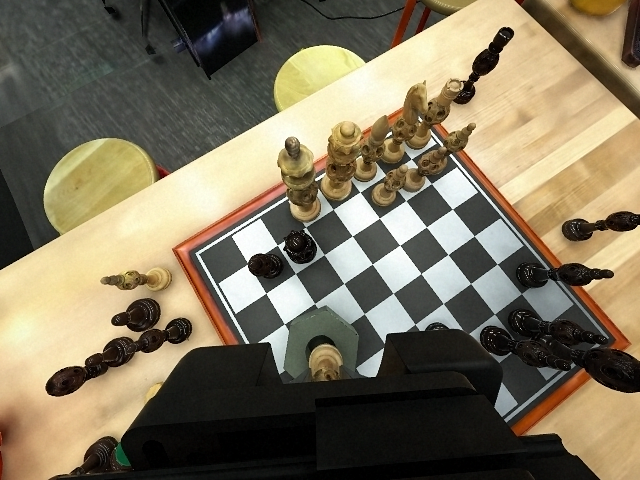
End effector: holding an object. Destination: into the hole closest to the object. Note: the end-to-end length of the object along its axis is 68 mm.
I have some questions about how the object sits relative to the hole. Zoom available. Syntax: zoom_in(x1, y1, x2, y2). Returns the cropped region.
zoom_in(280, 300, 380, 400)
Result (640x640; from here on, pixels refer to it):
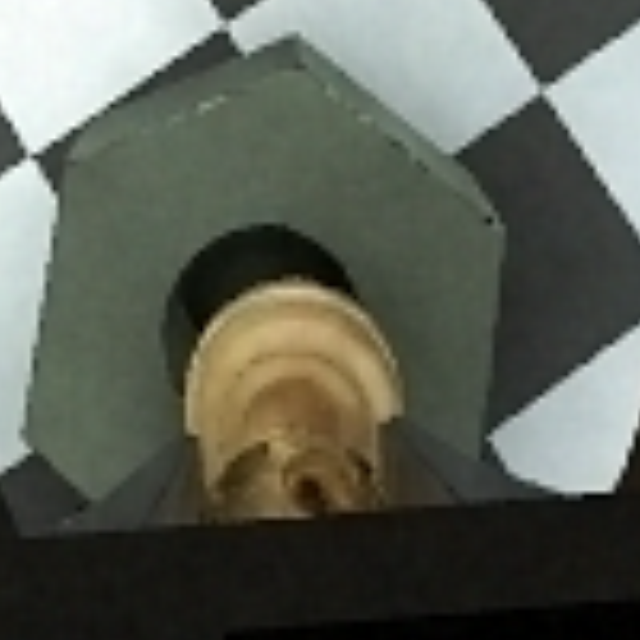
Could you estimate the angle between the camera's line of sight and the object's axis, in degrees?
20°
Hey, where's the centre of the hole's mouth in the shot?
(265, 334)
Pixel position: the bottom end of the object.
(295, 391)
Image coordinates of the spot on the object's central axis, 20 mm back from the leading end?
(295, 460)
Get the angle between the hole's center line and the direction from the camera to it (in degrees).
19°
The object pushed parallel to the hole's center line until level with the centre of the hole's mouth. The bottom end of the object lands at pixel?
(292, 346)
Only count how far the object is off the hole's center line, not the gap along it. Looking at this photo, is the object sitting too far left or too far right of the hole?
It's sitting too far right.
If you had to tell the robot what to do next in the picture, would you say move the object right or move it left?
I'd say move it left.
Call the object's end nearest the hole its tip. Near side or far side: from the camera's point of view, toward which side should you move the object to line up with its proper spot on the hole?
Near side
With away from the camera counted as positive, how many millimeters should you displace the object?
-2 mm
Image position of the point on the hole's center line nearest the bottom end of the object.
(265, 379)
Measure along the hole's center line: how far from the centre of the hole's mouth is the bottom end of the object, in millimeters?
16 mm
